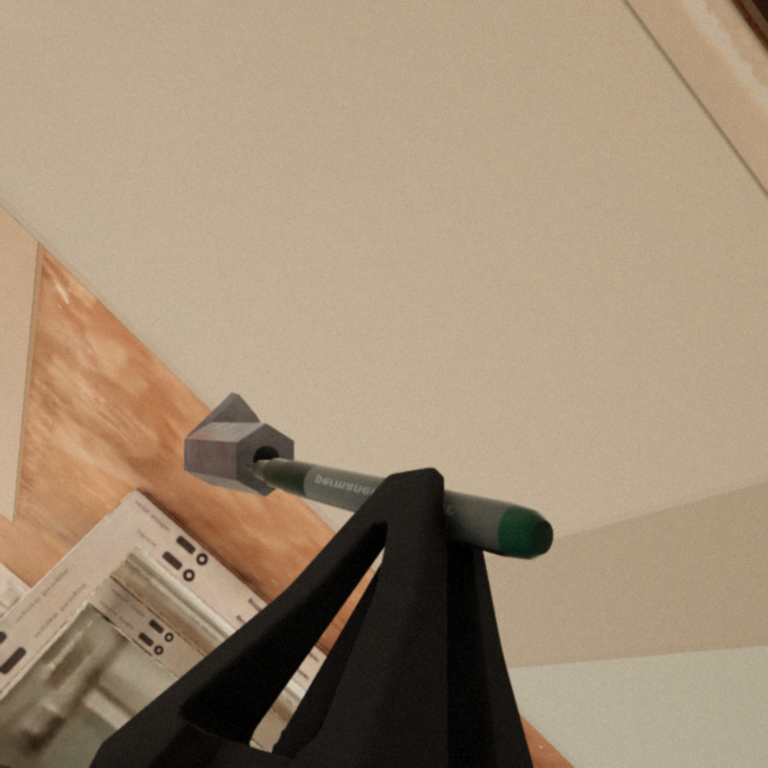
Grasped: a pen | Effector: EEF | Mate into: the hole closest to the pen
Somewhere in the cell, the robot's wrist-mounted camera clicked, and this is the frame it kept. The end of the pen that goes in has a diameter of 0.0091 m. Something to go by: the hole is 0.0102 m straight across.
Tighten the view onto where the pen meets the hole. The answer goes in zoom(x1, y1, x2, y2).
zoom(160, 390, 300, 530)
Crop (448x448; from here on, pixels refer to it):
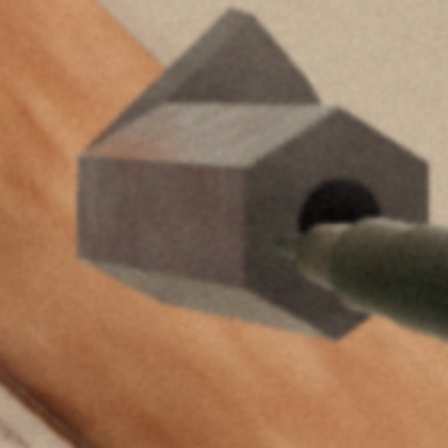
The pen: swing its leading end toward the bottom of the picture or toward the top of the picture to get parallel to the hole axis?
Down
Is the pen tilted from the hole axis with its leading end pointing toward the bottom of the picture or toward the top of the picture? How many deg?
Up, 2 degrees
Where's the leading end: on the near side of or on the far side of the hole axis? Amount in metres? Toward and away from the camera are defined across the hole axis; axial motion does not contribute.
Near side, 0.0096 m
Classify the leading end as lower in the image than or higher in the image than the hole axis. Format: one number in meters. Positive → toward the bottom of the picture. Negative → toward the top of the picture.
+0.0028
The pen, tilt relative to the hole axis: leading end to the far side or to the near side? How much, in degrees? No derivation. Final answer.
Far side, 1 degree
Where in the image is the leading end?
[275, 241]
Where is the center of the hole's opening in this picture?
[340, 223]
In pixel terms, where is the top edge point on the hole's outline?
[347, 177]
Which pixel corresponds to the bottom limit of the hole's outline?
[333, 269]
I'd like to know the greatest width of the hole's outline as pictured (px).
93 px
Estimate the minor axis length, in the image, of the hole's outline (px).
82 px
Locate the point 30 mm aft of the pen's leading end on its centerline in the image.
[404, 272]
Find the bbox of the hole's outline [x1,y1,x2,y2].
[298, 177, 381, 269]
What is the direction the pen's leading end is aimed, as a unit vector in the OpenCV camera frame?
[-0.59, 0.01, 0.81]
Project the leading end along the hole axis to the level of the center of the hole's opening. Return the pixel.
[258, 239]
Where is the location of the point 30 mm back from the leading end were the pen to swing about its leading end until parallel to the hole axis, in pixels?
[412, 260]
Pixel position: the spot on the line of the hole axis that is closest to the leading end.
[358, 225]
